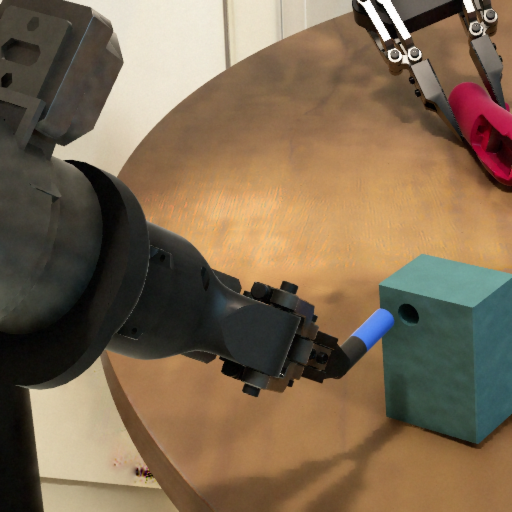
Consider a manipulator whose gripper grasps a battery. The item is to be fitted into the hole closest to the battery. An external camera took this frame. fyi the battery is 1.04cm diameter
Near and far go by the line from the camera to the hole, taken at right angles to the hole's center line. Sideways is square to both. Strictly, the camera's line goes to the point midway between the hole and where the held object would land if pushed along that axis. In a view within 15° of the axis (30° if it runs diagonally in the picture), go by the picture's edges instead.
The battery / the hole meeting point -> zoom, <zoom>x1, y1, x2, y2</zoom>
<zoom>330, 280, 430, 380</zoom>
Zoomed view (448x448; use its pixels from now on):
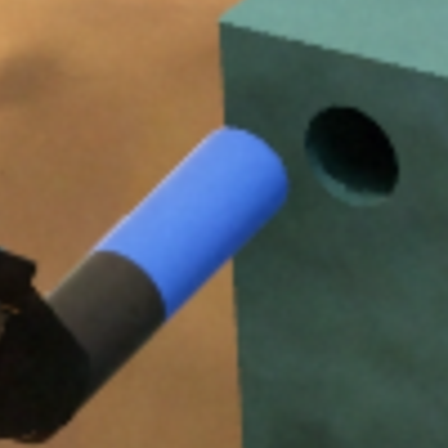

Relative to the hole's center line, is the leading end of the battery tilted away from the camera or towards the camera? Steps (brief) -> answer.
If it were straight, the battery would be seen about 43° from end-on
It's seen about 49° from end-on
Its tail end leans 49 - 43 = 6° away from the camera, so its leading end points towards the camera
Final answer: Towards

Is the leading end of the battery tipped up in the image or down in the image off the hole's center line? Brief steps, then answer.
Leading end at (252, 163)
30 mm back along its center line: (90, 324)
If it were straight, that would be at (86, 284)
The difference has a component of 35.0 px down in the image
At about 10.09 px/mm, that's 35.0 / 10.09 = 3.5 mm
Its tail end leans asin(3.5 / 30) = 7° that way, so its leading end points up in the image
Final answer: Up

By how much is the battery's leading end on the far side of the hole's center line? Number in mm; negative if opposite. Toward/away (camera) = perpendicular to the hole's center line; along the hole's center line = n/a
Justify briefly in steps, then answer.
Leading end at (252, 163), hole at (351, 156)
Gap along the axis ≈ 7.9 mm
Pushed straight in, it lands at (295, 132)
Its miss has a component of 31.0 px away from the camera
Scale that way ≈ 7.21 px/mm
Offset = 31.0 / 7.21 = 4.3 mm
Final answer: 4.3

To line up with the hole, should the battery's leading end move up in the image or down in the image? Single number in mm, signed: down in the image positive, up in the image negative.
5.4

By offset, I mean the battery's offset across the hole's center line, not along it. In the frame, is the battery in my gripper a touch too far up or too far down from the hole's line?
up

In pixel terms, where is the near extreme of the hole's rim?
(384, 132)

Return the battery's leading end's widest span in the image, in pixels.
100

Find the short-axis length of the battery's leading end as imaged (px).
65

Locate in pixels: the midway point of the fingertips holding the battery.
(51, 382)

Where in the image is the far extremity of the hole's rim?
(318, 180)

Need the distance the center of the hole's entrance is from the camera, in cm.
72.8 cm

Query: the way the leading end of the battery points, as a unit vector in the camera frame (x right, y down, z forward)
[0.59, -0.51, 0.62]

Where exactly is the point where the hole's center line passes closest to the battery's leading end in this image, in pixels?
(309, 187)
